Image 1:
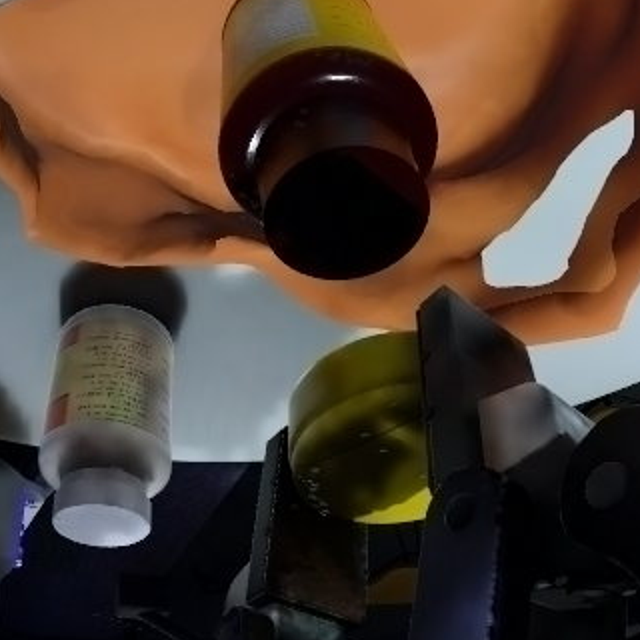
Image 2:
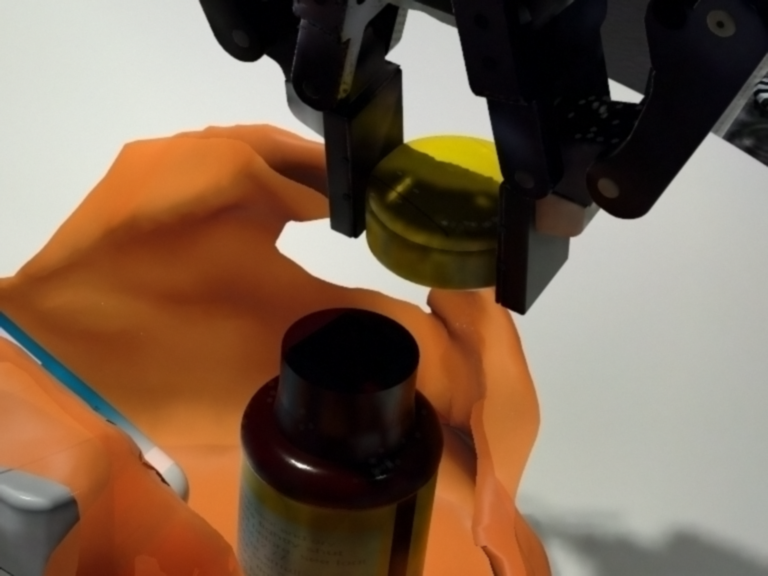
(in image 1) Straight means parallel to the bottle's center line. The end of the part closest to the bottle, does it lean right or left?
It leans right.
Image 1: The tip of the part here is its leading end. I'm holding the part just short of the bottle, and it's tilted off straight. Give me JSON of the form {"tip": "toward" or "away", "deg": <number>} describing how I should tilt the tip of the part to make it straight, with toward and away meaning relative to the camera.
{"tip": "toward", "deg": 3}
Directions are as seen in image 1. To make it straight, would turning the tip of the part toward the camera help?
Yes
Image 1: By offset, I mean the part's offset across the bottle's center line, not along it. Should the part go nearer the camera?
Yes
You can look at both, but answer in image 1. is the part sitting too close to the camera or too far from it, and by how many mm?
too far from the camera, 22 mm
